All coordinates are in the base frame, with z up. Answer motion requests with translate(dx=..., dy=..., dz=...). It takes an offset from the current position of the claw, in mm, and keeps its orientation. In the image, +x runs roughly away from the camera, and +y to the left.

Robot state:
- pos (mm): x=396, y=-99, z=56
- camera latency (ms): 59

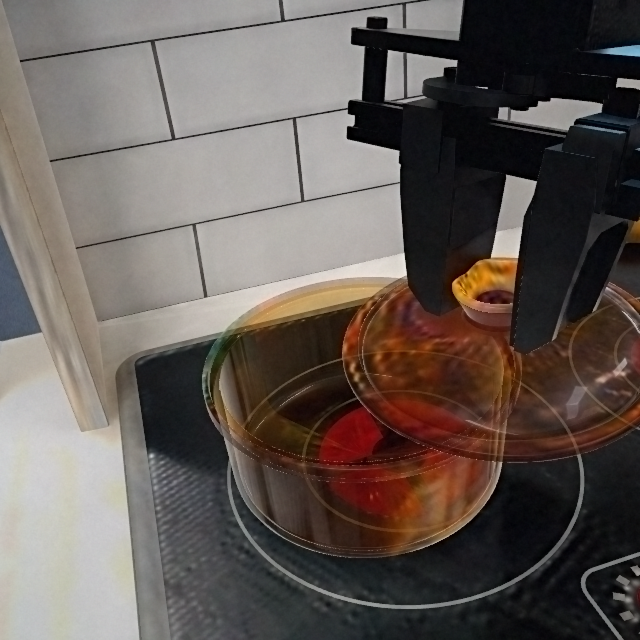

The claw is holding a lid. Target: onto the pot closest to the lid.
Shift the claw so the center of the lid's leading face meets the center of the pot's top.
translate(dx=3, dy=38, dz=-5)
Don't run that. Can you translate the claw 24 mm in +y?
translate(dx=0, dy=24, dz=0)
